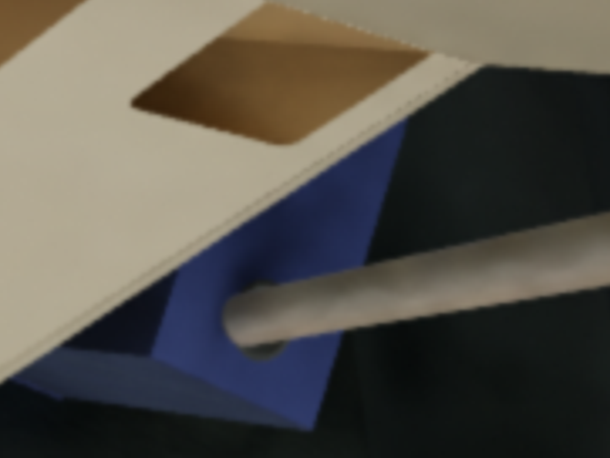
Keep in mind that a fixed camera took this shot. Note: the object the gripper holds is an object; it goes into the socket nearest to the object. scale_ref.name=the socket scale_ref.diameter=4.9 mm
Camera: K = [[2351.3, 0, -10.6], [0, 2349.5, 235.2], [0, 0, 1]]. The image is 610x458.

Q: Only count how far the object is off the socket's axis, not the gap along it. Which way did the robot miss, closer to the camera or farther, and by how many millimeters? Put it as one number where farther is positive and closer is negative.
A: -2.9 mm
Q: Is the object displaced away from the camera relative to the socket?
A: No
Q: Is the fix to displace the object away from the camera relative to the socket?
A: Yes
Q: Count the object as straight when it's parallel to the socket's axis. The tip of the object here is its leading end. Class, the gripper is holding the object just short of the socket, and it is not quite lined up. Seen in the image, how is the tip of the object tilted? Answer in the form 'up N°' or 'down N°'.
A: down 11°
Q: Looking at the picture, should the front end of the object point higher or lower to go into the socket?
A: higher
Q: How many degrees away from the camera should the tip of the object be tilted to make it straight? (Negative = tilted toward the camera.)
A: 6°
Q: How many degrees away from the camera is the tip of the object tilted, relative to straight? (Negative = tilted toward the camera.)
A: -6°
